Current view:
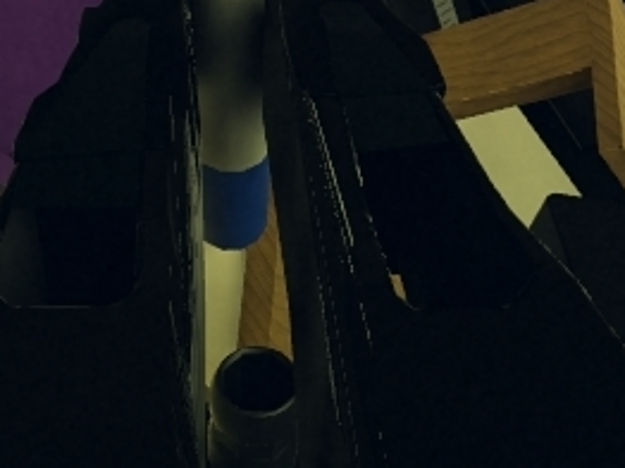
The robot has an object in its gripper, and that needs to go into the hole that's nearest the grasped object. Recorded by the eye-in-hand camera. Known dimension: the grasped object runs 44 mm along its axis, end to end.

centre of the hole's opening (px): (257, 379)
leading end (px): (230, 223)
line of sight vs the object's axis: 33°
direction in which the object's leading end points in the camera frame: [-0.03, 0.59, 0.80]
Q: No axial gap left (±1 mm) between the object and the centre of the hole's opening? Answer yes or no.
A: no
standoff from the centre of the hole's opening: 35 mm
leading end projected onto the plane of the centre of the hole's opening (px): (225, 391)
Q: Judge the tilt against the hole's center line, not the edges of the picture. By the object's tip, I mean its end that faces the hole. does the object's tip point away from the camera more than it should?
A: yes
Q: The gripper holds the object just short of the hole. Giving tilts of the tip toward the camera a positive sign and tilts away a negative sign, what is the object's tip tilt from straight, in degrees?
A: -11°
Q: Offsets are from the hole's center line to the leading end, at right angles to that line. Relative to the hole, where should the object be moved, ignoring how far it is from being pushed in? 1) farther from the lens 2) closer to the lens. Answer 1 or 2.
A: 1
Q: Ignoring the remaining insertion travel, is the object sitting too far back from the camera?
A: No.
